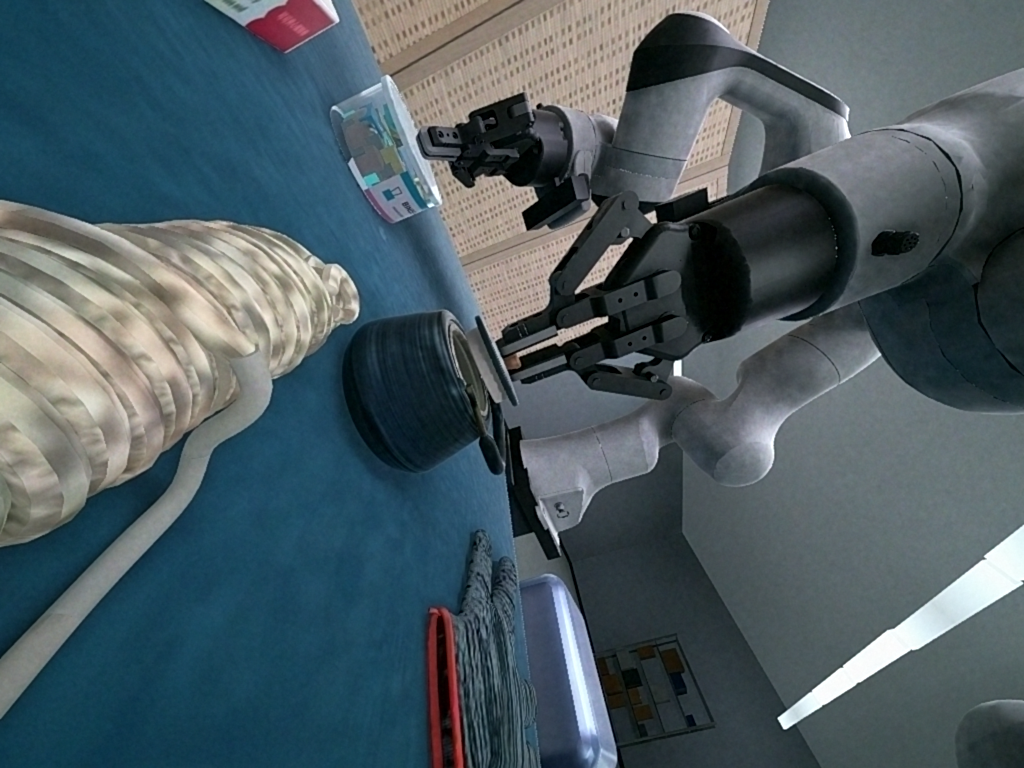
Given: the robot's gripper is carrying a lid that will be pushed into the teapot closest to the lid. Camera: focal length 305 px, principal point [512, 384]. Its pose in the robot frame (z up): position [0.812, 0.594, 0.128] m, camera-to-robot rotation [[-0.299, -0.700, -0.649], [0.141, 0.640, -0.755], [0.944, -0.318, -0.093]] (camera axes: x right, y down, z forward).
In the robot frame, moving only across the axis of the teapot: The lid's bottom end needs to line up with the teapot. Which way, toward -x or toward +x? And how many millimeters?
+x, 3.4 mm

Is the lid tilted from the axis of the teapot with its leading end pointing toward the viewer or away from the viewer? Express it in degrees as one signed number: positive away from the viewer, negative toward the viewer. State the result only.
-6

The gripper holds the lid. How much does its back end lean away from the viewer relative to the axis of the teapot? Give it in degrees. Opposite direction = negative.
6

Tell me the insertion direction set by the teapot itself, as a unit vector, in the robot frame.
[0.00, 0.00, -1.00]

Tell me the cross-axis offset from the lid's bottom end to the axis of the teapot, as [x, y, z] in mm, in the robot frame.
[3.4, 2.8, 0.0]

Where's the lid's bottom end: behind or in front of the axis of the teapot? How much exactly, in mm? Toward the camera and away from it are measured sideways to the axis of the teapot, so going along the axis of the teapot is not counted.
Can't tell exactly from this view: somewhere between 4.0 mm in front and 9.0 mm behind. I'd look again from closer, or from another side.

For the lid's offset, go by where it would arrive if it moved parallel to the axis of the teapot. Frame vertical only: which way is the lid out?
Toward the bottom

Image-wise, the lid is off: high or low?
Low

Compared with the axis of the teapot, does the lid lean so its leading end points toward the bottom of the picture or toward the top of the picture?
down

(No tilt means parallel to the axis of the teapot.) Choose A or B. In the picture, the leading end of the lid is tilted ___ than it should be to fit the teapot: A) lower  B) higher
A
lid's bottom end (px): [481, 368]
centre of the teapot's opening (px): [470, 369]
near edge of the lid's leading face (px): [478, 369]
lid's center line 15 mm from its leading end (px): [502, 358]
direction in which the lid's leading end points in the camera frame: [-0.92, 0.40, 0.00]
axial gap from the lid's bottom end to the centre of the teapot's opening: 5.7 mm
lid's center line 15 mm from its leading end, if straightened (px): [503, 360]
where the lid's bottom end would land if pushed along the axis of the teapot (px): [472, 371]
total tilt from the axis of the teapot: 7°
